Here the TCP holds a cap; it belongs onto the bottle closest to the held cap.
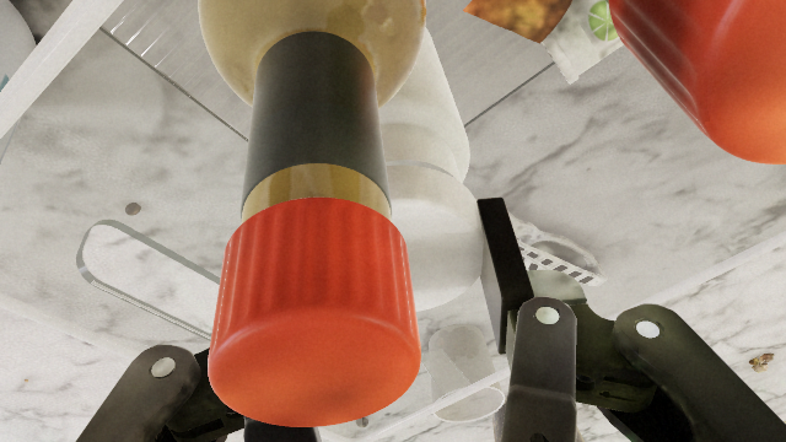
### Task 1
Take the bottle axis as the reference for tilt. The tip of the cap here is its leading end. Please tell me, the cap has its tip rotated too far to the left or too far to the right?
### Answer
Too far to the right.
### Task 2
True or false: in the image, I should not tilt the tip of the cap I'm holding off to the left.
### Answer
False
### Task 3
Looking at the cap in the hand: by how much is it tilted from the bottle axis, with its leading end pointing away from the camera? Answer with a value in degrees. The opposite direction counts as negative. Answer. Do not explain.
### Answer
-1
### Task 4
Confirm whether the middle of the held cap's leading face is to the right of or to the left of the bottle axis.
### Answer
left
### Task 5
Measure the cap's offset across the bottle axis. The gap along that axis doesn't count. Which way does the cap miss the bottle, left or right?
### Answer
left
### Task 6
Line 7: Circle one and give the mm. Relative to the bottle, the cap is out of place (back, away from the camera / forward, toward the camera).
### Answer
Forward, toward the camera, 1.8 mm
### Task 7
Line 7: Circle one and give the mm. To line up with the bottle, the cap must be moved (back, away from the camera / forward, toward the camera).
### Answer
Back, away from the camera, 1.8 mm
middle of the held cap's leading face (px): (397,227)
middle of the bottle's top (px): (398,215)
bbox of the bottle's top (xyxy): [329, 160, 467, 261]
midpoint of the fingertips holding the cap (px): (398,228)
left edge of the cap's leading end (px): (316,237)
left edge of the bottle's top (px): (330,226)
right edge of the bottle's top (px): (467,203)
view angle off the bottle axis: 44 deg
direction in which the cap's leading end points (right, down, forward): [-0.05, -0.71, 0.70]
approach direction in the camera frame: [-0.11, -0.69, 0.72]
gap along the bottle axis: 6.6 mm
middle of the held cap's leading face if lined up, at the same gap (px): (401,231)
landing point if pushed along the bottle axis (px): (395,211)
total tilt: 4 deg
